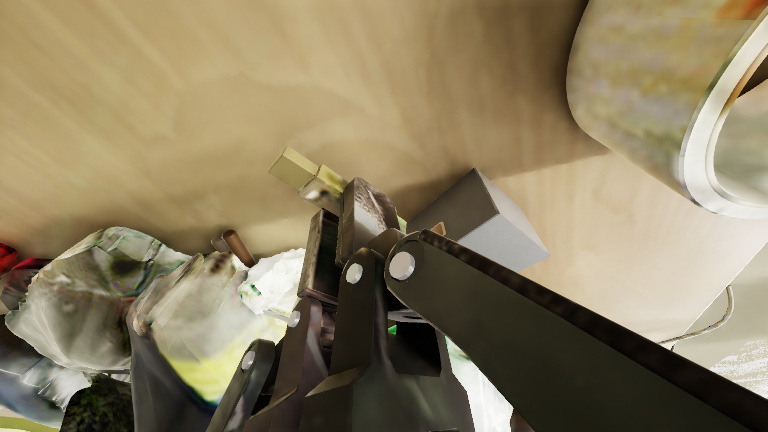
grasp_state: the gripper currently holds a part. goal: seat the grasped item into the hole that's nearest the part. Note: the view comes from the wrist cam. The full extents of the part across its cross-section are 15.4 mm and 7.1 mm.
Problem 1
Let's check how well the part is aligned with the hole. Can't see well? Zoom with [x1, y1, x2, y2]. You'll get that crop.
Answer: [270, 150, 480, 360]
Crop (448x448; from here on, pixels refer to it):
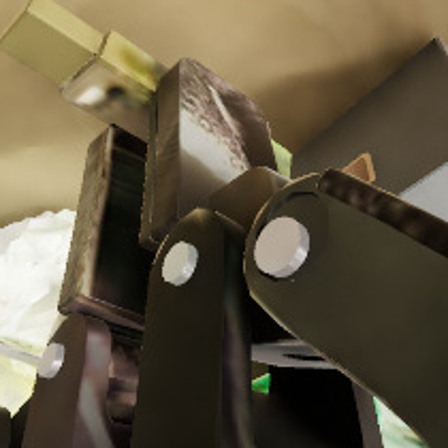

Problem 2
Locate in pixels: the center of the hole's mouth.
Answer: (340, 187)

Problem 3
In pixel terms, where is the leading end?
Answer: (263, 177)

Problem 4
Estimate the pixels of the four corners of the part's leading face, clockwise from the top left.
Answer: (240, 174), (292, 150), (290, 179), (236, 202)

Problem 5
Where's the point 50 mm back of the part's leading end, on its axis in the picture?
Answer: (49, 41)

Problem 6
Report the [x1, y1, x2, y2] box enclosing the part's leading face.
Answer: [236, 150, 292, 202]

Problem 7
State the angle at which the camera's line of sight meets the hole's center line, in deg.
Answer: 54°

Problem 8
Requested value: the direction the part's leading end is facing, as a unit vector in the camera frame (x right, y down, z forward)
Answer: [0.71, 0.47, 0.52]

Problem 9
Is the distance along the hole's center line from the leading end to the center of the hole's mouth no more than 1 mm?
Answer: No

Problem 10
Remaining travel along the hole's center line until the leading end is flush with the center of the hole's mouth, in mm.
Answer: 18.2 mm

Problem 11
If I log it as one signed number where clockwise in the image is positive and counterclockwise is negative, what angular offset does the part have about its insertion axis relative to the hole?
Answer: 13°

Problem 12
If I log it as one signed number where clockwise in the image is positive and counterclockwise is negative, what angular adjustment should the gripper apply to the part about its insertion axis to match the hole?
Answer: -13°

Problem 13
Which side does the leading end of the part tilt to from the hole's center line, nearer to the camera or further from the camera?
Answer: Further

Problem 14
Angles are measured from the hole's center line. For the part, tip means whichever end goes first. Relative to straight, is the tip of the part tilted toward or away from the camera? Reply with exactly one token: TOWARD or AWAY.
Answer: AWAY

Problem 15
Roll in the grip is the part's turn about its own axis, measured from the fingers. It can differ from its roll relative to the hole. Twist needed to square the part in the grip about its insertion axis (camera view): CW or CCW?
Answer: CCW

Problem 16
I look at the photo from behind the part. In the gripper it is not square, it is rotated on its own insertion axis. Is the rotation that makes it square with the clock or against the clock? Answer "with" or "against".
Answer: against
